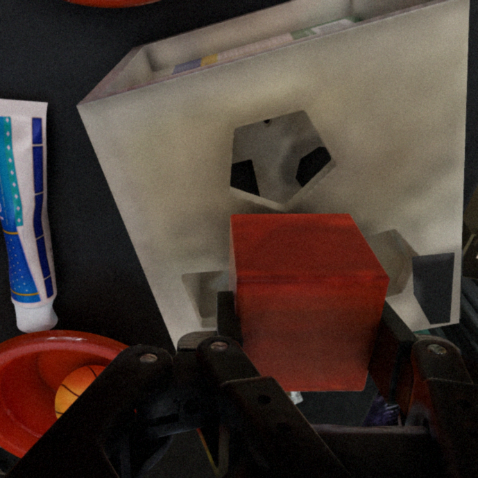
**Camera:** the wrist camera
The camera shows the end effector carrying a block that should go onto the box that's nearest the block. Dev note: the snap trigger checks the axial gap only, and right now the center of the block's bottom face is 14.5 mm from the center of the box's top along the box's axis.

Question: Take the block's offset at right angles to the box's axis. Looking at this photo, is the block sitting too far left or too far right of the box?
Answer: It's sitting too far left.

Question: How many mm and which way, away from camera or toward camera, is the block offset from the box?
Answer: 7 mm away from the camera.

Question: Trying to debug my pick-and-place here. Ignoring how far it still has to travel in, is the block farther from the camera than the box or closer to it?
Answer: Farther

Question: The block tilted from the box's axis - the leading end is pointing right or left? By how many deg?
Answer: Left, 1 degree

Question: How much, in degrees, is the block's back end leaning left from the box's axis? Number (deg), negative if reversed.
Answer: -1

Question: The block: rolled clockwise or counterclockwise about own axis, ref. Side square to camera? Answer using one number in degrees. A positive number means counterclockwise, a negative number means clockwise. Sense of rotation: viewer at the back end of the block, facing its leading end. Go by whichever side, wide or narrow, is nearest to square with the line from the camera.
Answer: -18

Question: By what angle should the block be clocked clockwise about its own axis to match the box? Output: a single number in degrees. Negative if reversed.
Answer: -15

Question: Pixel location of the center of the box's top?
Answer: (294, 229)

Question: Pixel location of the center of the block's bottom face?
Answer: (285, 266)

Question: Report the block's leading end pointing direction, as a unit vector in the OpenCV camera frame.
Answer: [-0.01, -0.52, 0.85]

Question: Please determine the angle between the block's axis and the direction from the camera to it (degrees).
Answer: 33 degrees

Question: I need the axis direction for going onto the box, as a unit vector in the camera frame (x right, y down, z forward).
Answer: [0.00, -0.55, 0.84]

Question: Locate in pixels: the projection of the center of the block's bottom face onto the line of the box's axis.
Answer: (299, 247)

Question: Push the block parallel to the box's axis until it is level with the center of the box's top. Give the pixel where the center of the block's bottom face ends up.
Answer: (281, 247)

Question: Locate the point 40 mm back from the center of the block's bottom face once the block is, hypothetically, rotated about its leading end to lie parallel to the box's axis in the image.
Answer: (300, 331)
